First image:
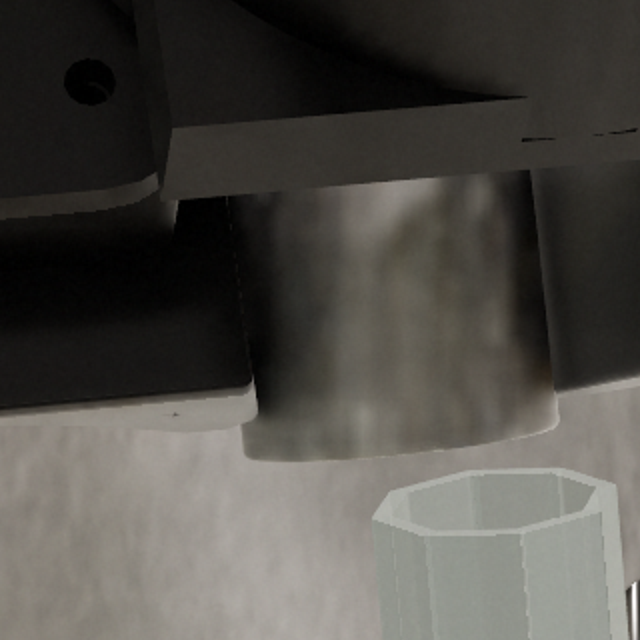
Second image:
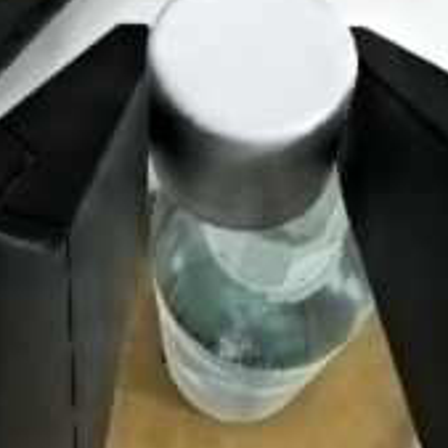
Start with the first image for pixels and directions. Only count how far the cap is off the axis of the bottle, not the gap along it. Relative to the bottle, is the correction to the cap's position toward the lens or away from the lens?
Toward the lens
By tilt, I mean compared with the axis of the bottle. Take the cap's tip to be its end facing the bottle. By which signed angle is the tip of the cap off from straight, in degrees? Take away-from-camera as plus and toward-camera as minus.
-10°
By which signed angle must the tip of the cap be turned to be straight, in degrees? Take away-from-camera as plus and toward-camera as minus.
+10°
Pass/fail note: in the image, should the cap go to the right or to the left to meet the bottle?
To the right
